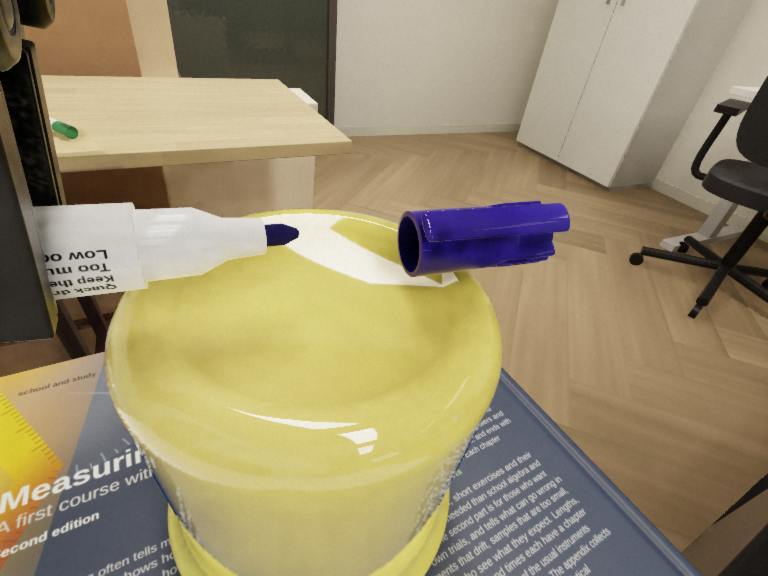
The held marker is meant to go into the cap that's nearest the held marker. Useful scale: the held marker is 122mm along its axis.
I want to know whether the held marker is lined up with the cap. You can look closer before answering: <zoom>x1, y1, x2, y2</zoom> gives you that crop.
<zoom>100, 50, 490, 440</zoom>
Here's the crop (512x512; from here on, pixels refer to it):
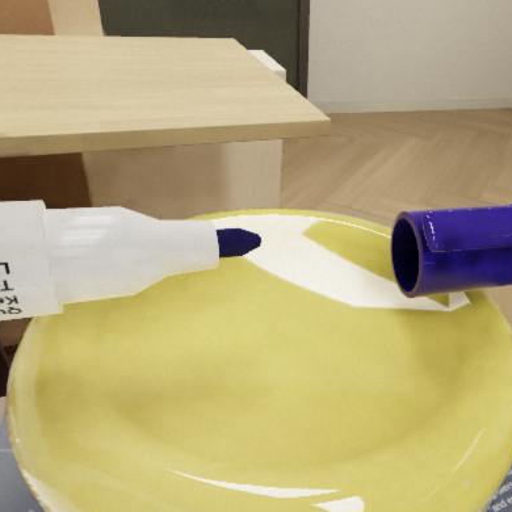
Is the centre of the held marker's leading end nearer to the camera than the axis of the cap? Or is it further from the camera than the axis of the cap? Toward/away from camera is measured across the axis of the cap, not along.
Nearer
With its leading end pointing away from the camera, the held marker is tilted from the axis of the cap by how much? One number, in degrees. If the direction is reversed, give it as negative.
10
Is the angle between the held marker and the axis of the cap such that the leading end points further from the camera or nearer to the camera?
Further
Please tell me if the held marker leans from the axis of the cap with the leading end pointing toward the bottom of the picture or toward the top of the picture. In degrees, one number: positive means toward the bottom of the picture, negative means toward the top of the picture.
0
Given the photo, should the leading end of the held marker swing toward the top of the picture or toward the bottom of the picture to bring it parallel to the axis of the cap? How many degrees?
0 deg
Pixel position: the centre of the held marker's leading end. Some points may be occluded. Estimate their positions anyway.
(262, 240)
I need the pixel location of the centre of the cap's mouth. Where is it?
(404, 255)
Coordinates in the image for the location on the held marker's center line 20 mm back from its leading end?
(122, 251)
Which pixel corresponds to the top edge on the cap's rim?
(401, 218)
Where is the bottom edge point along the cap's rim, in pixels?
(407, 291)
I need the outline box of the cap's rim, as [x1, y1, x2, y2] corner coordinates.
[391, 218, 419, 291]
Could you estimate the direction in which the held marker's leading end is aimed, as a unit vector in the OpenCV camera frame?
[0.88, -0.14, 0.45]
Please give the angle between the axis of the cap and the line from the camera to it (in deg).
69
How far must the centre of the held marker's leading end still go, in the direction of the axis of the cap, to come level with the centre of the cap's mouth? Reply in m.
0.025 m
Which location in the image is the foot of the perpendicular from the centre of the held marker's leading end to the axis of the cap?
(262, 269)
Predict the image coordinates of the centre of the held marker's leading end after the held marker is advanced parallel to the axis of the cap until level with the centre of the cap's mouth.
(410, 228)
